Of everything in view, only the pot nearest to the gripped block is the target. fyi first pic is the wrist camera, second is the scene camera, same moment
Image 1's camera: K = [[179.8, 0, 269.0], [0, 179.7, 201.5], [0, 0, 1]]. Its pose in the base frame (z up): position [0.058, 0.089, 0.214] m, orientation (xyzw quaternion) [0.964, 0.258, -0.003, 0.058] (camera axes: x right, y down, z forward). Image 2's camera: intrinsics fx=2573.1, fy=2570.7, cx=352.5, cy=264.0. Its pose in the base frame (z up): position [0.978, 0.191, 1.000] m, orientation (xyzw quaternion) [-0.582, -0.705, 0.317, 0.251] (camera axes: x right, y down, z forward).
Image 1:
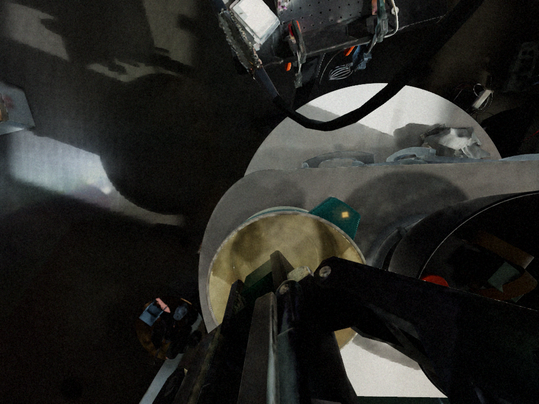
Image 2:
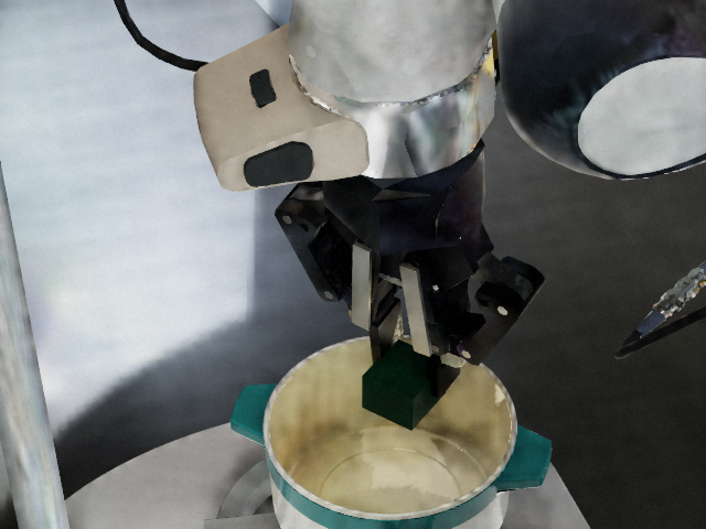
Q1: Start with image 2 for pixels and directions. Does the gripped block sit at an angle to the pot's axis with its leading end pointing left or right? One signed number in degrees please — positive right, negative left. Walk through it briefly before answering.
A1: Leading end at (404, 400)
20 mm back along its center line: (404, 371)
If it were straight, that would be at (404, 371)
The difference has a component of 0.7 px right
At about 2.03 px/mm, that's 0.7 / 2.03 = 0.3 mm
Its rear end leans asin(0.3 / 20) = 1° that way, so its leading end points left
=> -1
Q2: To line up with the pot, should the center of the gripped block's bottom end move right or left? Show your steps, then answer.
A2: Leading end at (404, 400), pot at (390, 421)
Gap along the axis ≈ 2.4 mm
Pushed straight in, it lands at (404, 403)
Its miss has a component of 14.1 px right
Scale that way ≈ 2.02 px/mm
Offset = 14.1 / 2.02 = 7.0 mm
=> left
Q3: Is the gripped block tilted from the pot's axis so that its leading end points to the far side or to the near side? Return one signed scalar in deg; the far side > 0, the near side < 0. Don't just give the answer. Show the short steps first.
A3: Leading end at (404, 400)
20 mm back along its center line: (404, 371)
If it were straight, that would be at (404, 371)
The difference has a component of 0.0 px to the far side
At about 1.43 px/mm, that's 0.0 / 1.43 = 0.0 mm
Its rear end leans asin(0.0 / 20) = 0° that way
=> 0
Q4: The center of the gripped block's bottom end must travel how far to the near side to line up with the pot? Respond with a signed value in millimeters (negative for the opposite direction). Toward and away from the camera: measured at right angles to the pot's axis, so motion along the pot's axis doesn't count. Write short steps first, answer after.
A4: Image 2: leading end at (404, 400), pot at (390, 421)
Image 1: leading end at (274, 281), pot at (287, 293)
Let g be the gap along the axis, d the offset away from image 2's camera, and s the offset to the right in image 2
s ≈ 7.0 mm
In image 2 it looks 10.6 mm out along the axis: 0.7 g + 0.72 d = 10.6
In image 1 it looks -8.4 mm out along the axis: 0.55 g - 0.35 d - 0.76 s = -8.4
Solving: g = 2.3 mm, d = 12.5 mm
=> 12.5
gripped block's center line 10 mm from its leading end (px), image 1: (274, 289)
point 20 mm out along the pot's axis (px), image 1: (289, 312)
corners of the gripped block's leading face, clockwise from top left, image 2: (396, 369), (446, 392), (411, 431), (361, 407)
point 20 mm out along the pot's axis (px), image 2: (389, 393)
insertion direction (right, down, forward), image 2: [0.02, 0.74, 0.67]
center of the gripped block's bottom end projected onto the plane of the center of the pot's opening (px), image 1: (274, 279)
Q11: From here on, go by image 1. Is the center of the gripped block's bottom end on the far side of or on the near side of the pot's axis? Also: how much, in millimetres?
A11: 11.2 mm to the near side
